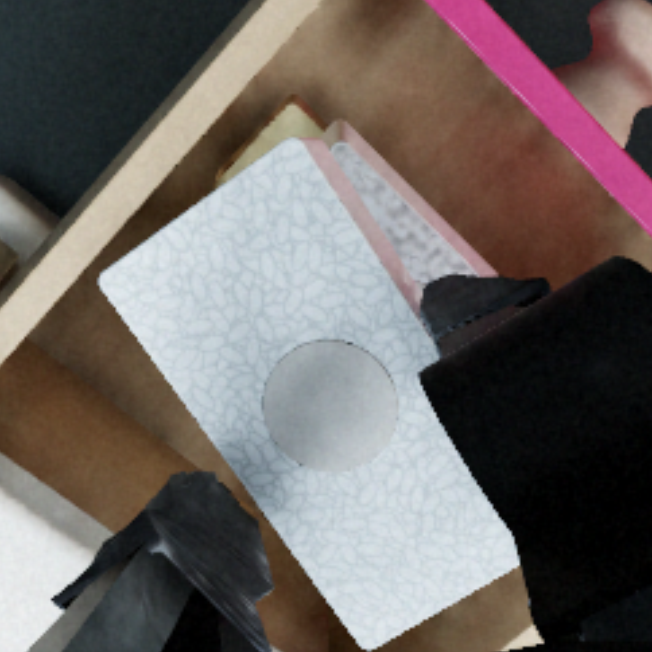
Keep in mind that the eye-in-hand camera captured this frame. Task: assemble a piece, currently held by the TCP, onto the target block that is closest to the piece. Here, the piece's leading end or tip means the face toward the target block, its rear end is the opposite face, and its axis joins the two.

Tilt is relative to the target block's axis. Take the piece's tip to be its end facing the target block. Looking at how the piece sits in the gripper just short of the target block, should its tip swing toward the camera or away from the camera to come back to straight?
Its tip should swing 13° toward the camera.
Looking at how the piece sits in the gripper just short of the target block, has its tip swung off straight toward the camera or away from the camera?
Its tip has swung 13° away from the camera.
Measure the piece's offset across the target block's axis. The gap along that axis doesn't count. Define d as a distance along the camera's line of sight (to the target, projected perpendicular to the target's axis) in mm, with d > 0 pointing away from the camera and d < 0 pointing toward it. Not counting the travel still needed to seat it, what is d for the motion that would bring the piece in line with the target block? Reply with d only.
6.5
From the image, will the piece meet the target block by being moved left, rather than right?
No
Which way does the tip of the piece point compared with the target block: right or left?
Right
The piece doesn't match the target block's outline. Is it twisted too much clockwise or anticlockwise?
clockwise
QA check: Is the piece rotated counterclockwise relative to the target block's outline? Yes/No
No
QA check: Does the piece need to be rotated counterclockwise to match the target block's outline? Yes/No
Yes
